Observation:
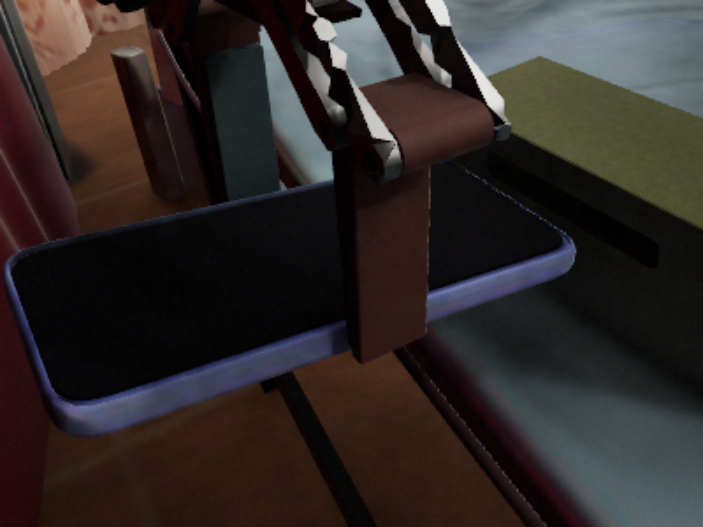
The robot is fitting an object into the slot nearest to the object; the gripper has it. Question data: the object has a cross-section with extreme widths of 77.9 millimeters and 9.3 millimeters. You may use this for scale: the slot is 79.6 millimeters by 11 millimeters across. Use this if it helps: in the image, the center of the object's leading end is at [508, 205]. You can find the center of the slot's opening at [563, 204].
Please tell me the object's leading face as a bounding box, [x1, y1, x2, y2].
[451, 158, 577, 260]
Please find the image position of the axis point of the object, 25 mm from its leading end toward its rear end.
[453, 220]
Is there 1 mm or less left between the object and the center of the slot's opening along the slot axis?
no
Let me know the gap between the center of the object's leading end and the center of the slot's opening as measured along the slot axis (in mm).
9.8 mm
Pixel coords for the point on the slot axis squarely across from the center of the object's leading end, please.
[542, 215]
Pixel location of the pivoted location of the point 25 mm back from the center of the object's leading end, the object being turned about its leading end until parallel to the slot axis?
[453, 232]
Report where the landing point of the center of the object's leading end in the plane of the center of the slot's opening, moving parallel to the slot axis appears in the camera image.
[529, 195]
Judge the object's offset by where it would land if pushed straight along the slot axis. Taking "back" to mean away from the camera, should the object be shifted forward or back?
forward
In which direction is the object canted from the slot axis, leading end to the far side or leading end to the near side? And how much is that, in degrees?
far side, 7°
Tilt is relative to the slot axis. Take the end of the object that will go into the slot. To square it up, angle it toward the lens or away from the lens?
Toward the lens
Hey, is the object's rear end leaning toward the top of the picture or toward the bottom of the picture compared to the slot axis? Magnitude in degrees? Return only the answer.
up, 8°
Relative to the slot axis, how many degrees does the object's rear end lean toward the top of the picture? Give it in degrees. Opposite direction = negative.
8
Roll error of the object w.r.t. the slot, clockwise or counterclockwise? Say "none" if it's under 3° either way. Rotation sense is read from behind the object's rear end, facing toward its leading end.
none
